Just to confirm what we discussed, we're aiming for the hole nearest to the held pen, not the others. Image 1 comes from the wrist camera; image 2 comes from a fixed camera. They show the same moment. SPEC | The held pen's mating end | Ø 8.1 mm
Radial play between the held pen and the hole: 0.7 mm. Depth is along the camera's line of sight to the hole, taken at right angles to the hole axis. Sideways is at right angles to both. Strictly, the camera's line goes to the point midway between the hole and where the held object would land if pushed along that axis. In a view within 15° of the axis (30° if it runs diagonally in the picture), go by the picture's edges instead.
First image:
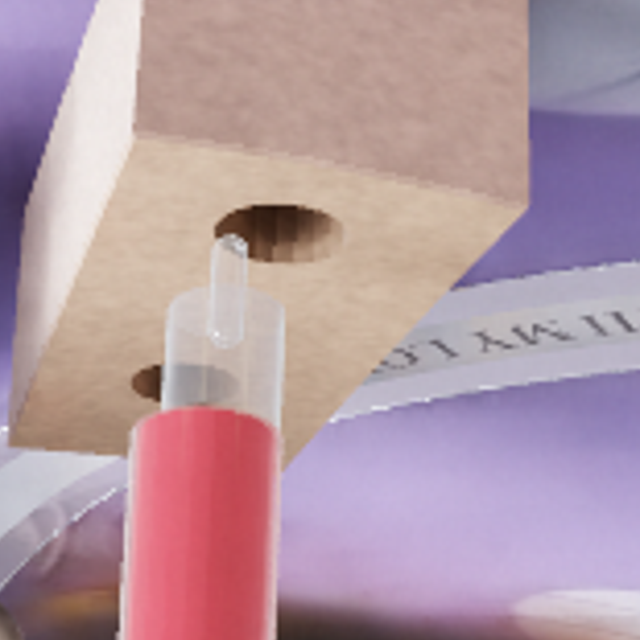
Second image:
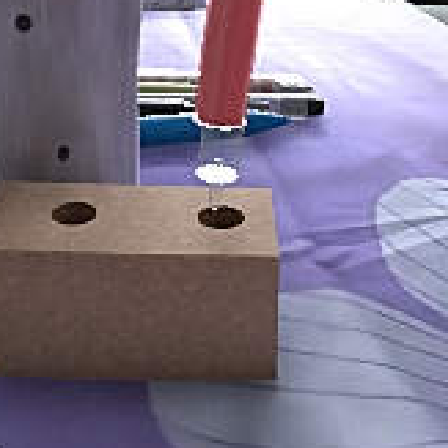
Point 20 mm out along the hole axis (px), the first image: [271, 454]
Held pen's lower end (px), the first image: [231, 237]
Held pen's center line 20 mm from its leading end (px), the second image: [224, 115]

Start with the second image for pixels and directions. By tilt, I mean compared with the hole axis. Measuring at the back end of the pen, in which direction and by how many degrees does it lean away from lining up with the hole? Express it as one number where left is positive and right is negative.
-4.3°

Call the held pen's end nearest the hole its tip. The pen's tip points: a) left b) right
a
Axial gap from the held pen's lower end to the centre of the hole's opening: 0.01 cm
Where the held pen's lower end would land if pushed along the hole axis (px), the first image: [231, 236]
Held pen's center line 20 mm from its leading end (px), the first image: [220, 448]
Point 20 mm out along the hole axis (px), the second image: [223, 122]

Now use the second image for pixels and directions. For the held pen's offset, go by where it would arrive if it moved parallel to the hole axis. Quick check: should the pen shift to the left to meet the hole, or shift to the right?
It should shift to the right.

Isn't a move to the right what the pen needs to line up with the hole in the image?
Yes

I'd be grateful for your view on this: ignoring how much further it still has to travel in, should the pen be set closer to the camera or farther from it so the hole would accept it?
closer
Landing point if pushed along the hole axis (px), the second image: [213, 208]
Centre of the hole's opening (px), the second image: [220, 217]
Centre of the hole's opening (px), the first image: [281, 234]
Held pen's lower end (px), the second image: [213, 208]

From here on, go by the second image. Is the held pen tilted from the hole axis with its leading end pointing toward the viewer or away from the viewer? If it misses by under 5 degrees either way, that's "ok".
ok

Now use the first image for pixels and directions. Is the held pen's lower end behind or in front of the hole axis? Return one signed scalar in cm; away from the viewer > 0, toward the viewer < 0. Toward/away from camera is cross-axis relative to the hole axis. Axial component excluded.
0.06
